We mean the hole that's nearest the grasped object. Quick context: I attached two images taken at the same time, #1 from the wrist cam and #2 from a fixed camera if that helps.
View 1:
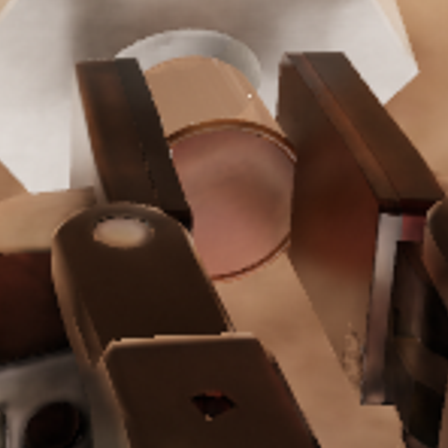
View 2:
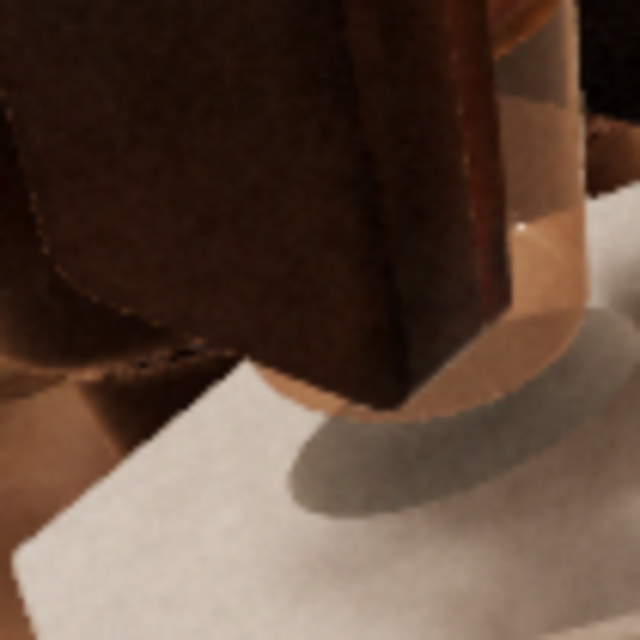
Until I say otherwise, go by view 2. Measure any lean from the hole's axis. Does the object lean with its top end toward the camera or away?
toward

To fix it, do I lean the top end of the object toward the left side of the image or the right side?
Left side

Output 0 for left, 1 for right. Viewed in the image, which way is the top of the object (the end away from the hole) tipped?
1

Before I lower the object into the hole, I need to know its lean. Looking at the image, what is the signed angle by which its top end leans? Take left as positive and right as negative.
-13°
